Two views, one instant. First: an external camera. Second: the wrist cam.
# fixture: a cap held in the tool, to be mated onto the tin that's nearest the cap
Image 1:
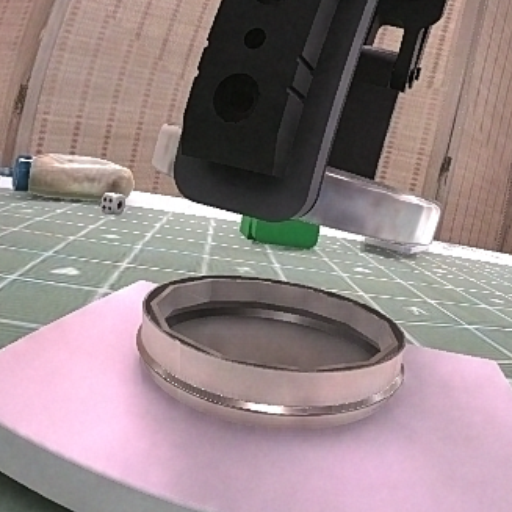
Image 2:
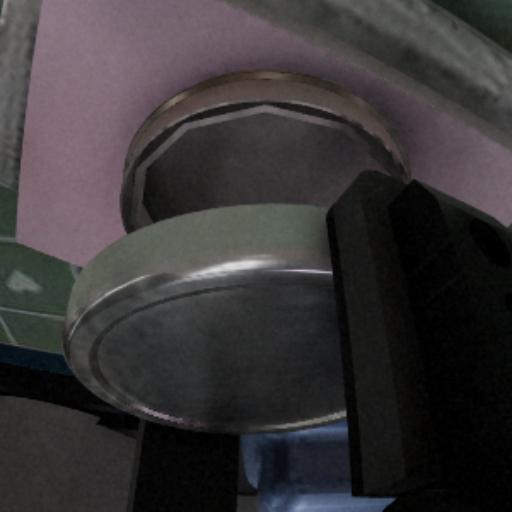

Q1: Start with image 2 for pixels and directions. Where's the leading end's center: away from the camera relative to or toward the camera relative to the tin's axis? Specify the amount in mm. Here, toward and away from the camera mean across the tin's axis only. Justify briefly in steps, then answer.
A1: Image 2: leading end at (259, 332), tin at (265, 226)
Image 1: leading end at (293, 198), tin at (275, 312)
Let g be the gap along the axis, d the offset away from image 2's camera, and s the offset to the right in image 2
s ≈ -0.3 mm
In image 2 it looks 19.0 mm out along the axis: 0.72 g + 0.7 d = 19.0
In image 1 it looks 25.9 mm out along the axis: 0.95 g - 0.3 d + 0.06 s = 25.9
Solving: g = 27.1 mm, d = -0.7 mm
Answer: toward, 0.7 mm
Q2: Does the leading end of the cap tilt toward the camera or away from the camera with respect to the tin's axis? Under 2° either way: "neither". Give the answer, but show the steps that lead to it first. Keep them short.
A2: If it were straight, the cap would be seen about 58° from end-on
It's seen about 61° from end-on
Its tail end leans 61 - 58 = 3° away from the camera, so its leading end points toward the camera
Answer: toward
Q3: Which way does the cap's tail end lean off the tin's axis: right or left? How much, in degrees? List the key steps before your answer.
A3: Leading end at (259, 332)
10 mm back along its center line: (261, 383)
If it were straight, that would be at (256, 382)
The difference has a component of 5.0 px right
At about 6.05 px/mm, that's 5.0 / 6.05 = 0.8 mm
Its tail end leans asin(0.8 / 10) = 5° that way, so its leading end points left
Answer: right, 5°
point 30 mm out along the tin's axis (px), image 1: (297, 186)
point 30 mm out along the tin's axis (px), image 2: (260, 348)
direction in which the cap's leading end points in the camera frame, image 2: [0.01, -0.64, 0.77]
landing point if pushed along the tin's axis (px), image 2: (264, 225)
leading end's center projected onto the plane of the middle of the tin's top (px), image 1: (274, 311)
